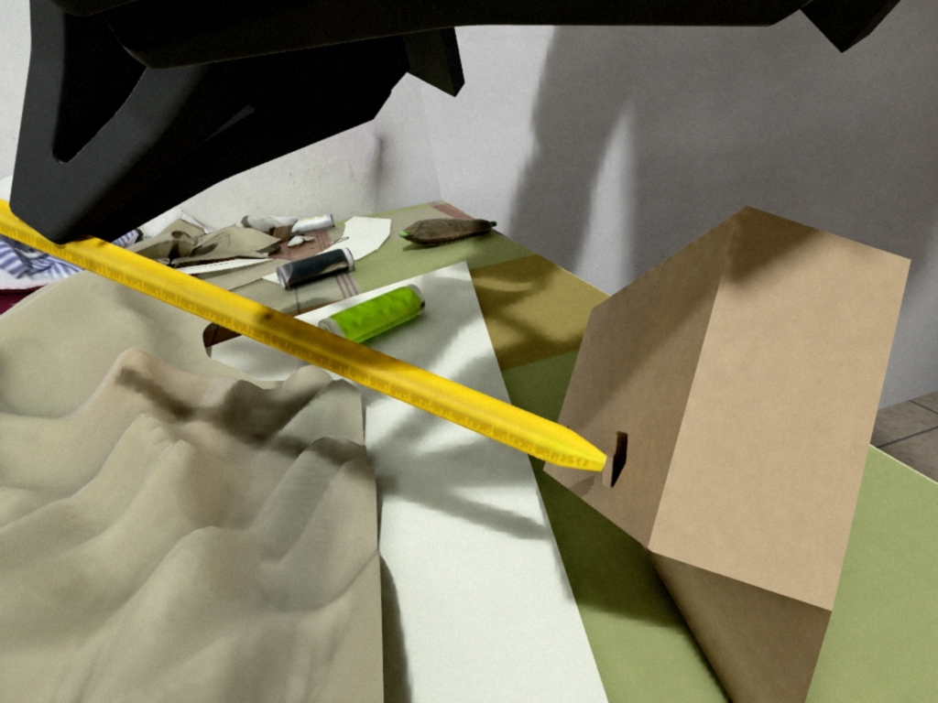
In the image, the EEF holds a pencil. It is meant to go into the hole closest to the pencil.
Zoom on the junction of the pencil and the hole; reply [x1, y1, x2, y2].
[440, 290, 690, 540]
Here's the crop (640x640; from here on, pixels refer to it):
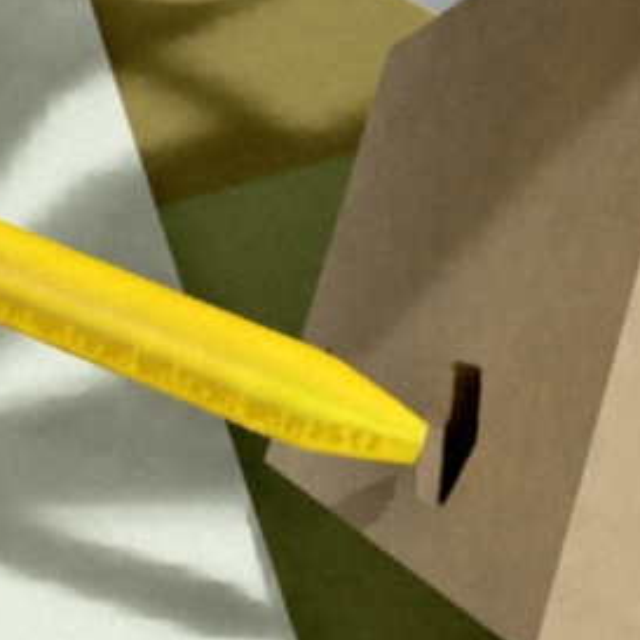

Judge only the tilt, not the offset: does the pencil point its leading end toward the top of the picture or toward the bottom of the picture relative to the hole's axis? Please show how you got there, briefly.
Leading end at (423, 445)
30 mm back along its center line: (30, 284)
If it were straight, that would be at (16, 312)
The difference has a component of 30.8 px toward the top of the picture
At about 14.04 px/mm, that's 30.8 / 14.04 = 2.2 mm
Its tail end leans asin(2.2 / 30) = 4° that way, so its leading end points toward the bottom of the picture
So: down

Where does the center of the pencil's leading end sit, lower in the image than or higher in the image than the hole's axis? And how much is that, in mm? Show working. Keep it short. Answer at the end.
Leading end at (423, 445), hole at (447, 432)
Gap along the axis ≈ 1.9 mm
Pushed straight in, it lands at (448, 454)
Its miss has a component of 20.7 px toward the bottom of the picture
Scale that way ≈ 14.28 px/mm
Offset = 20.7 / 14.28 = 1.4 mm
So: 1.4 mm lower

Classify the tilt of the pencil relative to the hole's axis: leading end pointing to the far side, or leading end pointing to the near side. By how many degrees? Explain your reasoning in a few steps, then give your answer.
If it were straight, the pencil would be seen about 71° from end-on
It's seen about 79° from end-on
Its tail end leans 79 - 71 = 8° to the far side, so its leading end points to the near side
So: 8° to the near side

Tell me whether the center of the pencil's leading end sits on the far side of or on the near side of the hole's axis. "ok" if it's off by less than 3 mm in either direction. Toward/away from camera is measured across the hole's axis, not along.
ok
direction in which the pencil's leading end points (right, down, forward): [0.92, 0.36, -0.14]
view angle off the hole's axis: 70°
